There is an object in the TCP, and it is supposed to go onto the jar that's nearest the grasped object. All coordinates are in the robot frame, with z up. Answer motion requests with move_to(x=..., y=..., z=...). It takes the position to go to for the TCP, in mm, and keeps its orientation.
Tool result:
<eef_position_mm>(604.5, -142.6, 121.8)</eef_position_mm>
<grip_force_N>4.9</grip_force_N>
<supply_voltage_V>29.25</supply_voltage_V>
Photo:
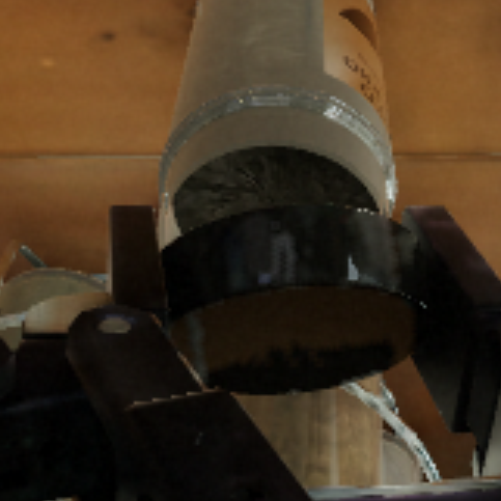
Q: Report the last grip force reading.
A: 4.9 N
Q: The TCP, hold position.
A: move_to(x=604.5, y=-142.6, z=121.8)
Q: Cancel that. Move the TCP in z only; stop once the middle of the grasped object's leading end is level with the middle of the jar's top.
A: move_to(x=604.5, y=-142.6, z=109.4)
